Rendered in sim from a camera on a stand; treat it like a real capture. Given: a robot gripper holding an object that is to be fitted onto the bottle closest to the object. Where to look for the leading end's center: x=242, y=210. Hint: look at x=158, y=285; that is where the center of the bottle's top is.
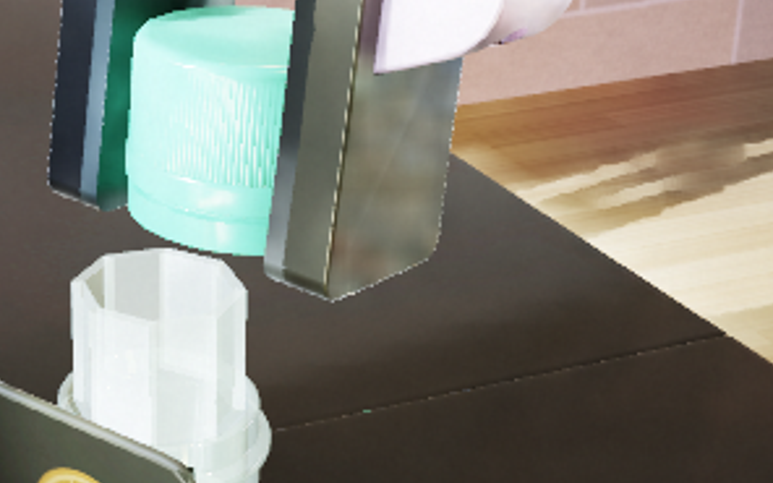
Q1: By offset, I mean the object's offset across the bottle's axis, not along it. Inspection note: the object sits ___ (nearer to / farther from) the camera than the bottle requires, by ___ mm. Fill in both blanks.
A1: Nearer to, 11.0 mm
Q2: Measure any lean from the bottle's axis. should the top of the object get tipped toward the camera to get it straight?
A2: yes
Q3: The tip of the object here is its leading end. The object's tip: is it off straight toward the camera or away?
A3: Toward, by 3°.
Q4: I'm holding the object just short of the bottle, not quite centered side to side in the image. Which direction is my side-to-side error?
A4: Rightward.
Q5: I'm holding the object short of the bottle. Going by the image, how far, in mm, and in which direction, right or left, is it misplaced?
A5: 9.3 mm, right
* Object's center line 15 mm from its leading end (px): x=250, y=77
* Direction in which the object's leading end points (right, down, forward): [-0.01, 0.96, 0.29]
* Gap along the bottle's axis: 1.49 cm
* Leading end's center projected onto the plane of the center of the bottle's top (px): x=240, y=333
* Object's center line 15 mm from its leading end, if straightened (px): x=244, y=79
